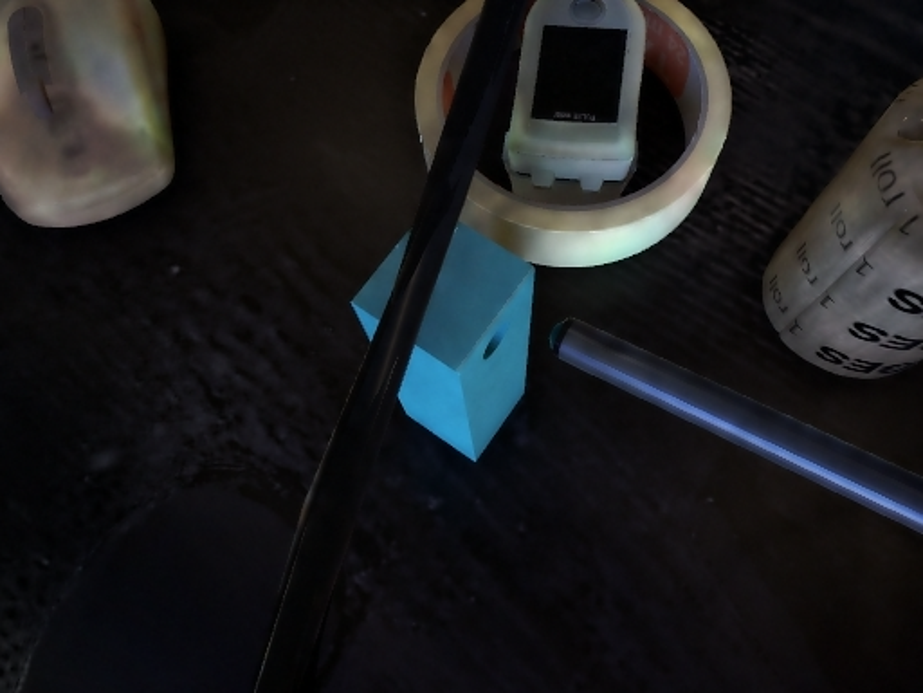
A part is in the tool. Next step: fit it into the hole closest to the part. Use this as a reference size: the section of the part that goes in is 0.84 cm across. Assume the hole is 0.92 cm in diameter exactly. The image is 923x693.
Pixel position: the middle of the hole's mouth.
[496, 340]

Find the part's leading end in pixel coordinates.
[552, 331]

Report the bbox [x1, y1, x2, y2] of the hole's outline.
[483, 320, 509, 360]

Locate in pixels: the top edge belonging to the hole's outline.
[508, 320]

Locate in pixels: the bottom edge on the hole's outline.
[483, 360]

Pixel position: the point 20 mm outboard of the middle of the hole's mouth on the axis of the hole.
[583, 396]

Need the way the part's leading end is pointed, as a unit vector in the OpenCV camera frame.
[-0.84, -0.42, 0.35]

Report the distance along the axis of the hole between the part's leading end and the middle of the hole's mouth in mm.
8.0 mm

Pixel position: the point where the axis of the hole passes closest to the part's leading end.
[530, 362]

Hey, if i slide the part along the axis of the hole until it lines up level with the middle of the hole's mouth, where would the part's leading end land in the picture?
[518, 310]

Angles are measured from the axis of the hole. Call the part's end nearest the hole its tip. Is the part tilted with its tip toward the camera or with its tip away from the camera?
It's tilted 7° with its tip away from the camera.

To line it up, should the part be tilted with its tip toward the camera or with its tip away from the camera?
Tilt it 7° with its tip toward the camera.

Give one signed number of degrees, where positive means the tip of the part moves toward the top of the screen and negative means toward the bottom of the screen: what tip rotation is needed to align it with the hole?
7

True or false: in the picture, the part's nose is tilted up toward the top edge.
False

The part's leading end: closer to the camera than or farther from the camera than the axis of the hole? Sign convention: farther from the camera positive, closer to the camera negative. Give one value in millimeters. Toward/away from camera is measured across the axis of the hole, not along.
2.1

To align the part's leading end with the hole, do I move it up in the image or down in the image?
Down
